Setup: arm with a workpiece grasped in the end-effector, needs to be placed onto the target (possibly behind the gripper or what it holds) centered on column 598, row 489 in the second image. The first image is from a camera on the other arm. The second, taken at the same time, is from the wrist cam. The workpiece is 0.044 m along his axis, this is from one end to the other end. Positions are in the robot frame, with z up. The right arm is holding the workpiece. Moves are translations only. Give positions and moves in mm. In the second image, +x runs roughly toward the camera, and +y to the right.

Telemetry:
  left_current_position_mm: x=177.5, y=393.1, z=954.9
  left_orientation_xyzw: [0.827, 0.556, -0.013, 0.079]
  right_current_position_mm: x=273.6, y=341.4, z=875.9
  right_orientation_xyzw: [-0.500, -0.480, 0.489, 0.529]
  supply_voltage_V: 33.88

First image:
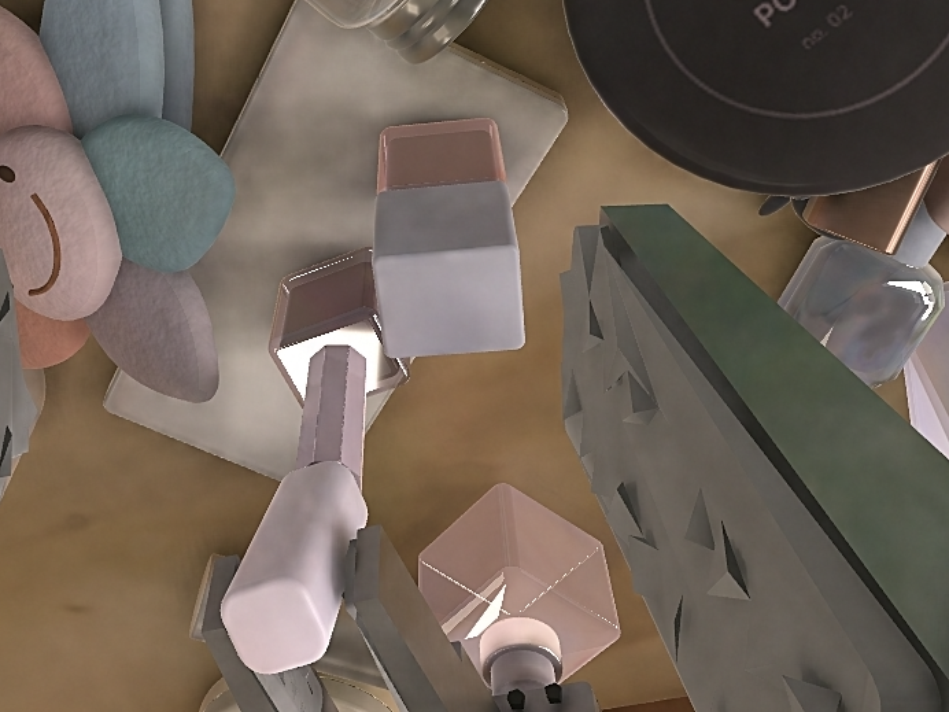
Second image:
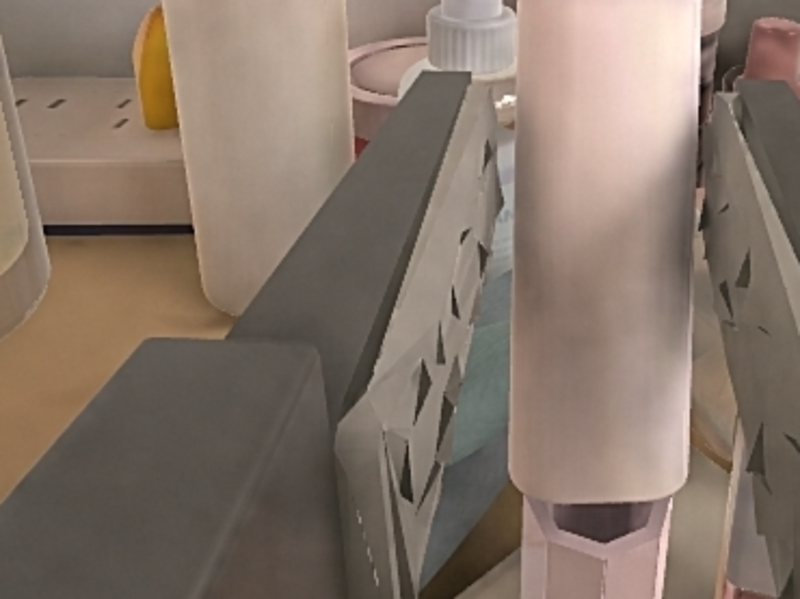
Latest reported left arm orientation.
[0.827, 0.556, -0.013, 0.079]

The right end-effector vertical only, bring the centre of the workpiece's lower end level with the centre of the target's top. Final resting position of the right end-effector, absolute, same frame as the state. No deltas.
x=273.6, y=341.4, z=871.8

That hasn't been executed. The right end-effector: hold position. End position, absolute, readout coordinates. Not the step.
x=273.6, y=341.4, z=875.9
